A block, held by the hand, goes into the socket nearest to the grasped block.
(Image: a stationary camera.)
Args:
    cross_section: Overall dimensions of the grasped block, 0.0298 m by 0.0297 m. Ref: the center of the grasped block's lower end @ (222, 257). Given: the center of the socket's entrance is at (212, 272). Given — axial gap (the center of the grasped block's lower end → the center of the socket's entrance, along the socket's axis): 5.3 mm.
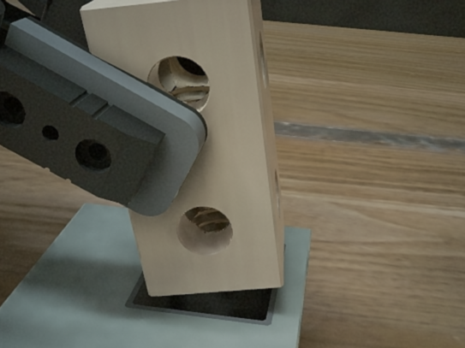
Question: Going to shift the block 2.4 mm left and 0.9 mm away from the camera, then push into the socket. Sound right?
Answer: No. Tilt the block's upper end 9 deg right and 4 deg towards the camera, pivoting on its leading end. Twist it 6 deg clockwise, as seen from its upper end. Then make that move, and guide it straight in.

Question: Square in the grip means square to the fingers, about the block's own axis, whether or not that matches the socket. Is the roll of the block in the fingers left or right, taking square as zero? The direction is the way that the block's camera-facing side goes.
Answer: right

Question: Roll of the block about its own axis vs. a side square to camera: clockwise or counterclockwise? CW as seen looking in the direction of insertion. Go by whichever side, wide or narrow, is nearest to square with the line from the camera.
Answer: clockwise
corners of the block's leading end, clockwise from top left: (172, 231), (284, 222), (283, 288), (148, 298)
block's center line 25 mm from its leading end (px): (206, 161)
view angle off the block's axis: 59 deg
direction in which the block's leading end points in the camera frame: [0.10, 0.89, 0.45]
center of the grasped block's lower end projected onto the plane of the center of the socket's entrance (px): (221, 274)
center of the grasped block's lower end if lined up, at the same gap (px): (212, 254)
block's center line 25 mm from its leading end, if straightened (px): (224, 163)
